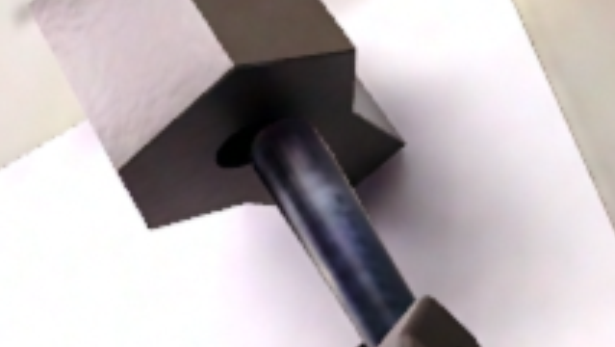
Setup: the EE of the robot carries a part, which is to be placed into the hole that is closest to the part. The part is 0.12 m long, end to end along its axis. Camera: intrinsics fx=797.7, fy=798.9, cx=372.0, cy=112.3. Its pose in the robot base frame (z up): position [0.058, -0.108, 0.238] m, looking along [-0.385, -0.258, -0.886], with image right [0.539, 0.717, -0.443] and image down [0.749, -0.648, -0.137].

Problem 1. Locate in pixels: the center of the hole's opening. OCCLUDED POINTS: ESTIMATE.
(250, 144)
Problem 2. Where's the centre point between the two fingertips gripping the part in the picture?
(414, 342)
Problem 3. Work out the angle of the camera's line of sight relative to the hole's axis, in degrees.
64.4 deg
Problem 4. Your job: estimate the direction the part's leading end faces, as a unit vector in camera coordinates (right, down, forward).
[-0.52, -0.76, 0.38]
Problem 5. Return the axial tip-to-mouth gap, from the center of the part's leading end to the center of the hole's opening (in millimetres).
1 mm
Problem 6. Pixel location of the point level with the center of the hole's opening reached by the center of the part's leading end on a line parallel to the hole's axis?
(274, 131)
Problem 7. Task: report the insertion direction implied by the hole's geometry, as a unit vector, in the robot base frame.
[-1.00, 0.00, 0.00]
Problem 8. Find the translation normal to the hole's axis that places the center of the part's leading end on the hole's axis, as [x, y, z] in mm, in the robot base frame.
[0.0, -5.0, 3.0]
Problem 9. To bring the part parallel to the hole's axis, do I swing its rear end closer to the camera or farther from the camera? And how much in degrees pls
closer, 0.4 deg
